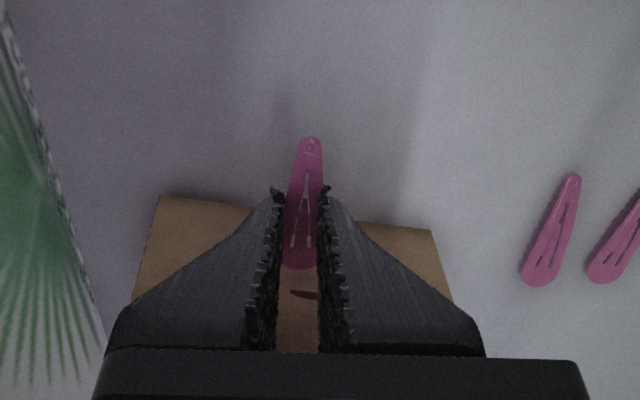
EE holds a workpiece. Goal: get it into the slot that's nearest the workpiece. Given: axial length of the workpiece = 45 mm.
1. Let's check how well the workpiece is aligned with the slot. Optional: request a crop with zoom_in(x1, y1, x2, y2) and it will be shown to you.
zoom_in(150, 120, 390, 360)
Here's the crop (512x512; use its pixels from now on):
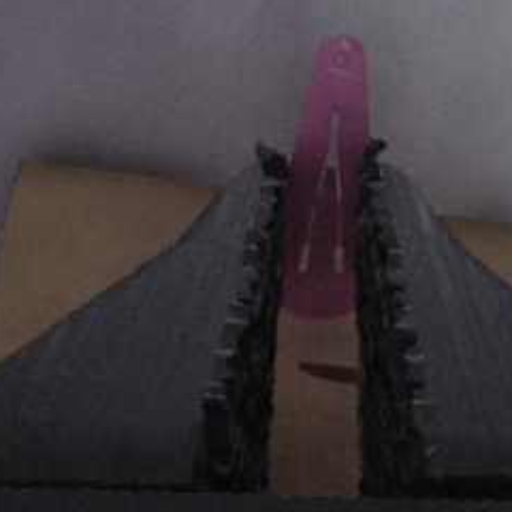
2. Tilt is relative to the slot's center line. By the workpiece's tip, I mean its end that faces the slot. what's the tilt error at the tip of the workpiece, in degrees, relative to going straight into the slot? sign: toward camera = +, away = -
-11°
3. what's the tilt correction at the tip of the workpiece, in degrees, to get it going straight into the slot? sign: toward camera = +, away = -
+11°
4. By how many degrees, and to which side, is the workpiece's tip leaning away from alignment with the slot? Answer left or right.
4 degrees, right
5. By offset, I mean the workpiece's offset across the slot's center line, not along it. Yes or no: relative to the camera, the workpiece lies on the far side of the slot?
Yes
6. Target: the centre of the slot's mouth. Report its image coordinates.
[350, 375]
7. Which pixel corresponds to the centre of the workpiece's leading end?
[315, 318]
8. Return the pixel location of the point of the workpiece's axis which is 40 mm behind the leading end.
[339, 79]
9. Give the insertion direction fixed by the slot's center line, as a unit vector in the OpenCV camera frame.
[-0.18, 0.83, 0.52]
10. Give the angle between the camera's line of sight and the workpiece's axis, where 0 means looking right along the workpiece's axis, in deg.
42°
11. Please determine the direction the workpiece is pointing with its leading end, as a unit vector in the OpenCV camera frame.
[-0.09, 0.73, 0.68]
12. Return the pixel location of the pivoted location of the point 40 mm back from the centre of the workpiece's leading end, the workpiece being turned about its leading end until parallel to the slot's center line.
[373, 47]
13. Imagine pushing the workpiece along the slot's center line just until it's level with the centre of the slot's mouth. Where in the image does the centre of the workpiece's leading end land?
[308, 354]
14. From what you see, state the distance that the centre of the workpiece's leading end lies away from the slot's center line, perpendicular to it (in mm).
6.4 mm
